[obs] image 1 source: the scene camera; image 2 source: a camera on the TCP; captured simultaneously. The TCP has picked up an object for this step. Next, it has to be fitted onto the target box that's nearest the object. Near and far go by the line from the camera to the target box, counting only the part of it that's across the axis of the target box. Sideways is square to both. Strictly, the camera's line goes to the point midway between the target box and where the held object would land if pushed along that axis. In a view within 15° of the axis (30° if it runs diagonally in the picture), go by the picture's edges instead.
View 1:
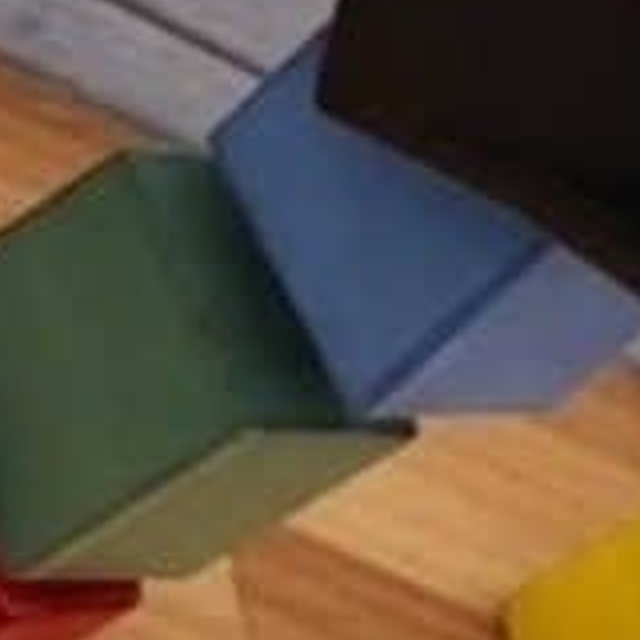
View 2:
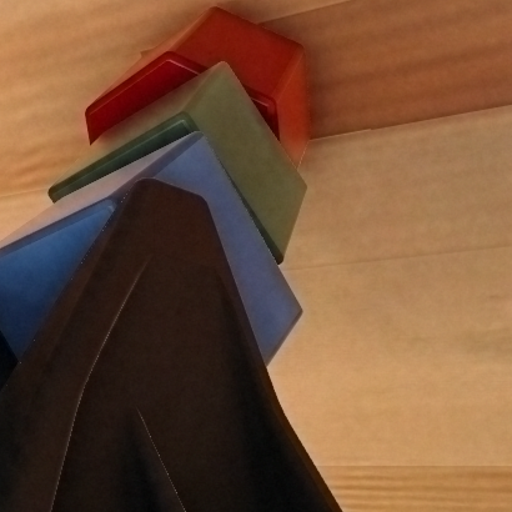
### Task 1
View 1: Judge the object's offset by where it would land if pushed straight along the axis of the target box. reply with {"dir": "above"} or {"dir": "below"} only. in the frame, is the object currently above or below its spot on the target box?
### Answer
{"dir": "below"}
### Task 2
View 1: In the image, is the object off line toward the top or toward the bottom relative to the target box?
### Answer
Toward the bottom
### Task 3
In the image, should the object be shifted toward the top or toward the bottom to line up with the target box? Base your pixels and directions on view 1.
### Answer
Toward the top
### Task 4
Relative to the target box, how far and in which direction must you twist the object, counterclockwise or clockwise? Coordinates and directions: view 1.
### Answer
Twist it 2° counterclockwise.
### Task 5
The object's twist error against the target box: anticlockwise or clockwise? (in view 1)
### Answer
The twist error is clockwise.
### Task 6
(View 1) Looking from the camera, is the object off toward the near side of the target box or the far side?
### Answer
Far side
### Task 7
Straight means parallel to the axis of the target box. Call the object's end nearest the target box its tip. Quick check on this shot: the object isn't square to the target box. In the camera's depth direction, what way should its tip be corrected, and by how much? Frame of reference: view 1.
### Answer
Toward the camera, 4°
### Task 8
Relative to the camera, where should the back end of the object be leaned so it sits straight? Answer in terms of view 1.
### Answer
Away from the camera
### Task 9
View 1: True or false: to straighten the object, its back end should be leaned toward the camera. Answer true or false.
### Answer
false
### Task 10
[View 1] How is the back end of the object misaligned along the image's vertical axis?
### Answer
Tilted up
